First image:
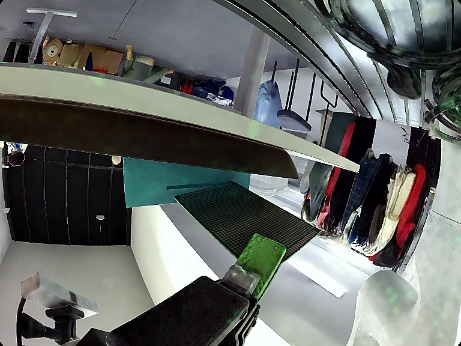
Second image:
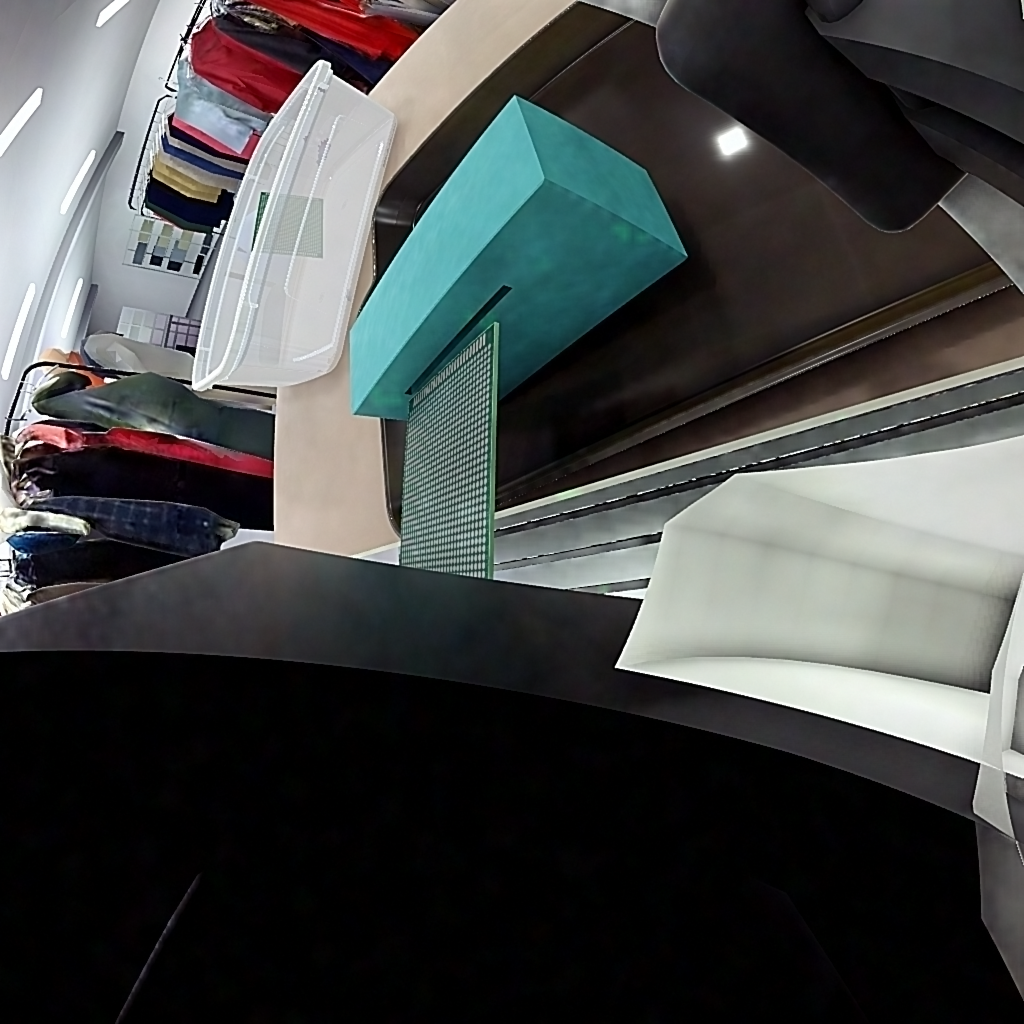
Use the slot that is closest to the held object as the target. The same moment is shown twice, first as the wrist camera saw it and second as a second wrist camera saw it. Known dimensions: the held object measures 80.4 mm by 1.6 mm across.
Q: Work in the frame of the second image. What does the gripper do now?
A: Swing the held object's back end 9° to the right and 4° nearer to the camera, pivoting on its leading end. Turn it 4° clockwise, as seen from its back end. Move the held object 2.5 mm to the right. Then push it straight in.
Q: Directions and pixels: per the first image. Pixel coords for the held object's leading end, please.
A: (206, 189)
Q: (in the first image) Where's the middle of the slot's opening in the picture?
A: (202, 185)
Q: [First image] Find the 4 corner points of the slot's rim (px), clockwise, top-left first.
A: (166, 186), (232, 180), (232, 183), (166, 189)
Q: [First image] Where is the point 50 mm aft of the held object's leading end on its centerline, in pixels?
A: (235, 209)
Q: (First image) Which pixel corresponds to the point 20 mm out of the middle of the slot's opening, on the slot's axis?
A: (209, 190)
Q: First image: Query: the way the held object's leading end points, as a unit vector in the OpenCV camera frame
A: [-0.63, -0.33, 0.70]
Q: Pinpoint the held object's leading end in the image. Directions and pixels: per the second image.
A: (446, 367)
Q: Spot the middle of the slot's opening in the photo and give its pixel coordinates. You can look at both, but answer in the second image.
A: (450, 347)
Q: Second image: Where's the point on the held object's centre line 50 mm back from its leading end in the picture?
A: (439, 490)
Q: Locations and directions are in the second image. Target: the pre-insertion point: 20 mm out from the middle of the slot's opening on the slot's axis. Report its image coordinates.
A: (455, 389)
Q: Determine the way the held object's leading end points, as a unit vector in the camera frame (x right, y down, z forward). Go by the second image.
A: [0.01, -0.99, 0.17]
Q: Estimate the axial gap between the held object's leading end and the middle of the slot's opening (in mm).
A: 9.0 mm
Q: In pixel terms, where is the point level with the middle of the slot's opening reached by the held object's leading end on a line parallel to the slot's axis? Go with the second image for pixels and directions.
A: (444, 348)
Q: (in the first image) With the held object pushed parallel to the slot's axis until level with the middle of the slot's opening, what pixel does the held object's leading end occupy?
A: (203, 186)
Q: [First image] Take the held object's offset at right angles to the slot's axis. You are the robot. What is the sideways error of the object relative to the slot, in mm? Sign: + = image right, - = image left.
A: +1.5 mm
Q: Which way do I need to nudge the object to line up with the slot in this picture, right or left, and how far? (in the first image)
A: Left, 1.5 mm
